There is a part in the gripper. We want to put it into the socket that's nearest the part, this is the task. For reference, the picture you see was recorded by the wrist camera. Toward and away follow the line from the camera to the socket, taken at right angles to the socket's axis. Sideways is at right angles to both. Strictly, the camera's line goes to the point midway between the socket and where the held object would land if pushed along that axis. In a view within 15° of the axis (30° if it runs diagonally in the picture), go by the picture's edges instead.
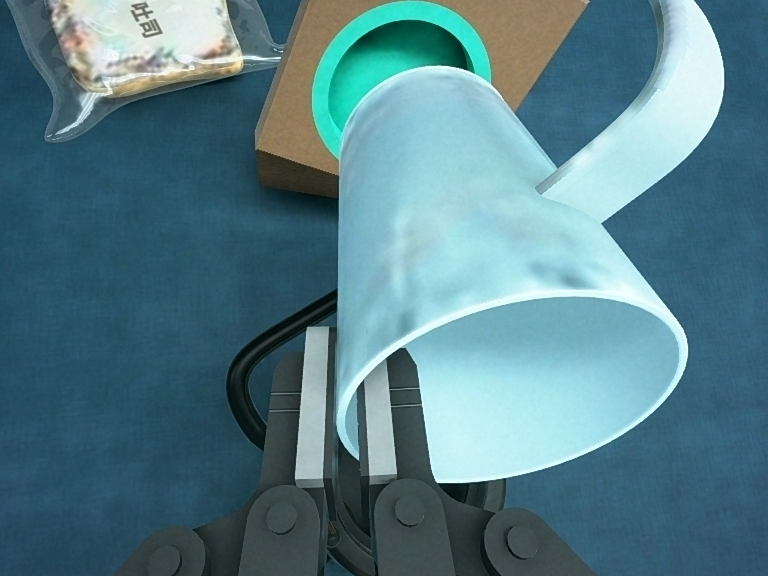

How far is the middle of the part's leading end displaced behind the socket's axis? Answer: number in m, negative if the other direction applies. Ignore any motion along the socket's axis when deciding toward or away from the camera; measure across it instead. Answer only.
-0.0038
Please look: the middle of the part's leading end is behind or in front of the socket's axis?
In front
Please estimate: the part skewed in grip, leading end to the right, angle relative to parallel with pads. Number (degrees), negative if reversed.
-3
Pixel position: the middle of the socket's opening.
(403, 100)
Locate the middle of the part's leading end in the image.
(426, 152)
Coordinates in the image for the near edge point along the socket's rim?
(370, 30)
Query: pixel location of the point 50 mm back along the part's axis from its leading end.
(456, 244)
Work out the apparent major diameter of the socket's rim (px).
155 px
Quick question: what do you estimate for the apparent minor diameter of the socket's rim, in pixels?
138 px
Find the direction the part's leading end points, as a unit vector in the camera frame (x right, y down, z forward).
[-0.12, -0.72, 0.68]
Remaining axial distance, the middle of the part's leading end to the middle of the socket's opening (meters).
0.0480 m
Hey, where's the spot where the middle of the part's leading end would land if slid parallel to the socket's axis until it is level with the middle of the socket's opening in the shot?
(398, 93)
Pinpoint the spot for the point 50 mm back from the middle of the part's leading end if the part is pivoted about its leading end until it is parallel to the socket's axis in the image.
(467, 241)
